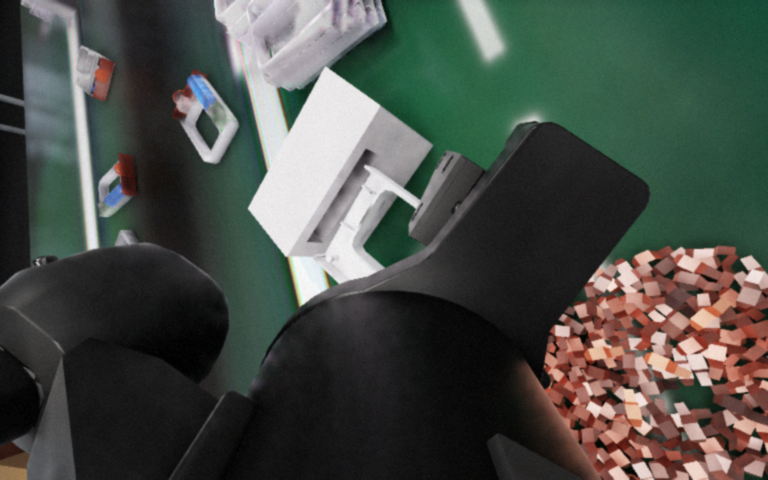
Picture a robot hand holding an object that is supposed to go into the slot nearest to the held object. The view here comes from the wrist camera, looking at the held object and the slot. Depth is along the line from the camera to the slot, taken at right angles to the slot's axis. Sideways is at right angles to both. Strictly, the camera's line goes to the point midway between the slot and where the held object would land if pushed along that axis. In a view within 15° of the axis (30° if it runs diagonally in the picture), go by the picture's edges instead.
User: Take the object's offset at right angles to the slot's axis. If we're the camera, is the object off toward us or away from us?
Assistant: toward us
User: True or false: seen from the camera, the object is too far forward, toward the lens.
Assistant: True
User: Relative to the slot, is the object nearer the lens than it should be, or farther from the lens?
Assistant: Nearer
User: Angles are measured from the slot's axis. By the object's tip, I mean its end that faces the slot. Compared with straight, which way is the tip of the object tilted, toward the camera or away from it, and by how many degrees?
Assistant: Toward the camera, 4°
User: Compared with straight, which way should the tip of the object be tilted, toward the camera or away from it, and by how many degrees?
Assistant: Away from the camera, 4°
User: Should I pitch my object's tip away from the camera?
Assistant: Yes.
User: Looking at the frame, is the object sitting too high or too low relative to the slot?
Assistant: Too low
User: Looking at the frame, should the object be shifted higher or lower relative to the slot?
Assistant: Higher
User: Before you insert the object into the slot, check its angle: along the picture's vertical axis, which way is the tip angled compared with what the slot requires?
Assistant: Down
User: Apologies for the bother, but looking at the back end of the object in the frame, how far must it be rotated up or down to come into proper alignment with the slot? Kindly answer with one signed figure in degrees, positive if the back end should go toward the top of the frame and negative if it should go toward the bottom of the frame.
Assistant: -5°
